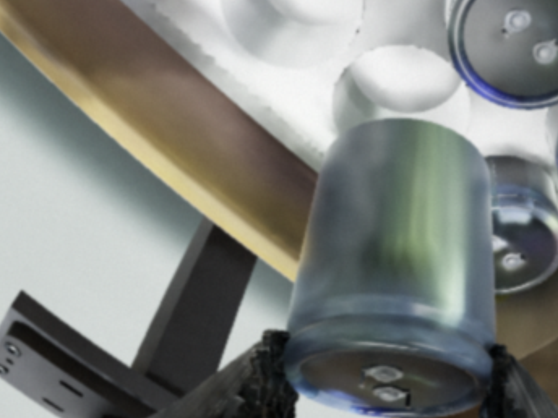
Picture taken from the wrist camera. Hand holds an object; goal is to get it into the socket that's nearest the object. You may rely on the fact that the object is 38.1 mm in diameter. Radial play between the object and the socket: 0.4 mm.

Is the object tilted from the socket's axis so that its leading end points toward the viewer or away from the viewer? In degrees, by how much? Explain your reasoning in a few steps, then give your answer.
Leading end at (404, 177)
50 mm back along its center line: (386, 388)
If it were straight, that would be at (385, 360)
The difference has a component of 33.4 px away from the viewer
At about 3.21 px/mm, that's 33.4 / 3.21 = 10.4 mm
Its rear end leans asin(10.4 / 50) = 12° that way, so its leading end points toward the viewer
Answer: toward, 12 deg
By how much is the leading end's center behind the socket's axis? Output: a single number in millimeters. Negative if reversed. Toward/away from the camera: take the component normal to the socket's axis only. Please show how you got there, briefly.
Leading end at (404, 177), socket at (400, 110)
Gap along the axis ≈ 33.9 mm
Pushed straight in, it lands at (412, 106)
Its miss has a component of 6.3 px toward the viewer
Scale that way ≈ 3.13 px/mm
Offset = 6.3 / 3.13 = 2.0 mm
Answer: -2.0
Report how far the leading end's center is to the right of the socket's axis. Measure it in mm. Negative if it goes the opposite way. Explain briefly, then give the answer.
Leading end at (404, 177), socket at (400, 110)
Gap along the axis ≈ 33.9 mm
Pushed straight in, it lands at (412, 106)
Its miss has a component of 11.3 px to the right
Scale that way ≈ 3.58 px/mm
Offset = 11.3 / 3.58 = 3.2 mm
Answer: 3.2
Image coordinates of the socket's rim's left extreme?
(330, 102)
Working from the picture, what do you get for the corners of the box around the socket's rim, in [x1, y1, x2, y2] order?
[331, 45, 470, 168]
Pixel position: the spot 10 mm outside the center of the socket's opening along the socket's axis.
(397, 129)
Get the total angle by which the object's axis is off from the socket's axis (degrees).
12 deg
